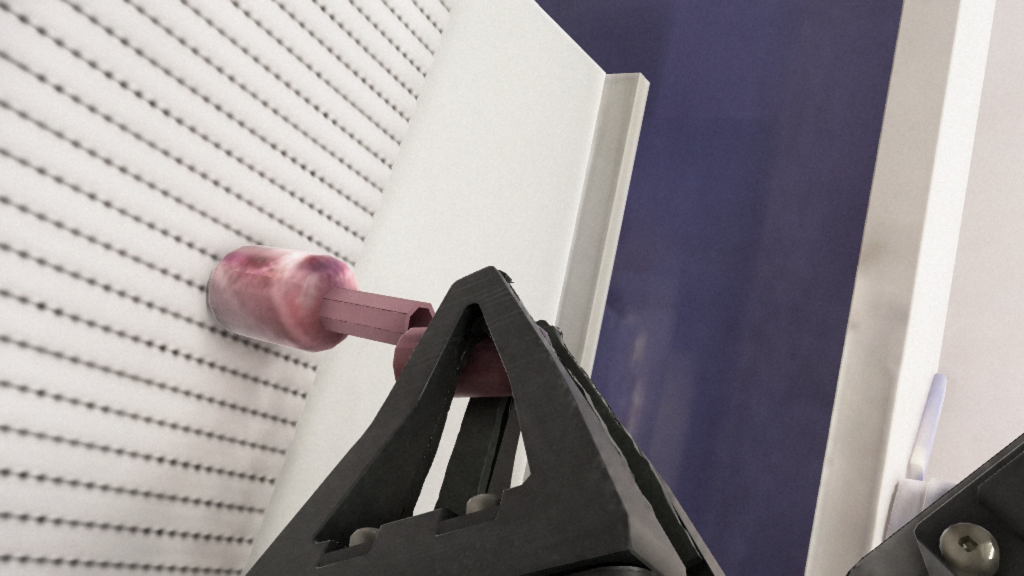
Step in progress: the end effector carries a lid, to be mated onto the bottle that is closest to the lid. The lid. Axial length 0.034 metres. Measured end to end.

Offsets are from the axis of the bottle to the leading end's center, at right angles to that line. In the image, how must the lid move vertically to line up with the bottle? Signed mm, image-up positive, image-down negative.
+8.9 mm

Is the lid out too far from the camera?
No

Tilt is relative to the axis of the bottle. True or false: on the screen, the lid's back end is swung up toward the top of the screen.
True
